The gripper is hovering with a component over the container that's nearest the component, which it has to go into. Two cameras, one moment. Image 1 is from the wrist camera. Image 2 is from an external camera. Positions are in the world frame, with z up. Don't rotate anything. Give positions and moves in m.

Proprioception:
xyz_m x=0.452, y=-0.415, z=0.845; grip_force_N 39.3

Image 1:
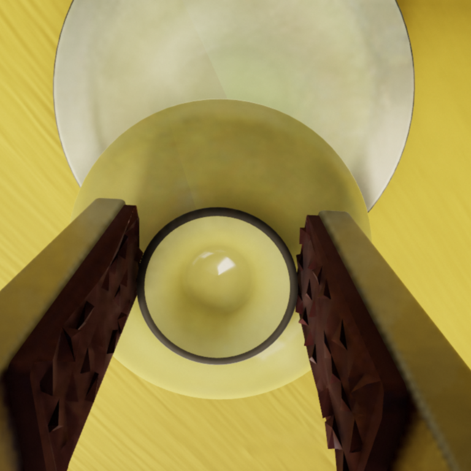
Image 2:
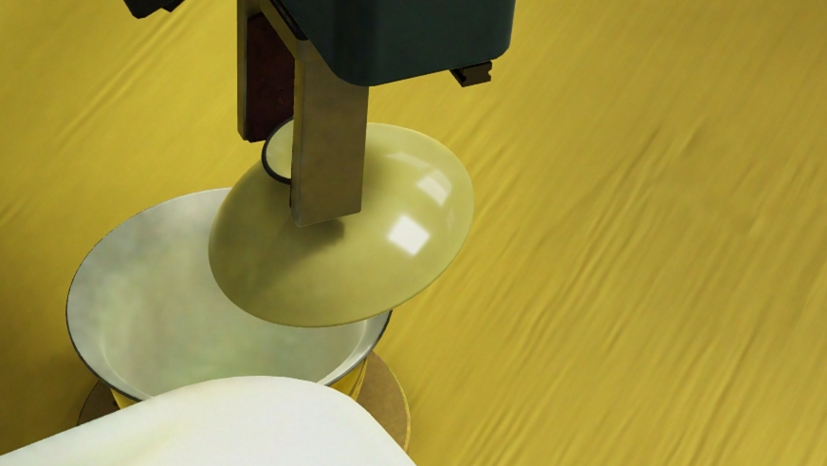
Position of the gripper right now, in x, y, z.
x=0.452, y=-0.415, z=0.845
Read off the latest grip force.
39.3 N
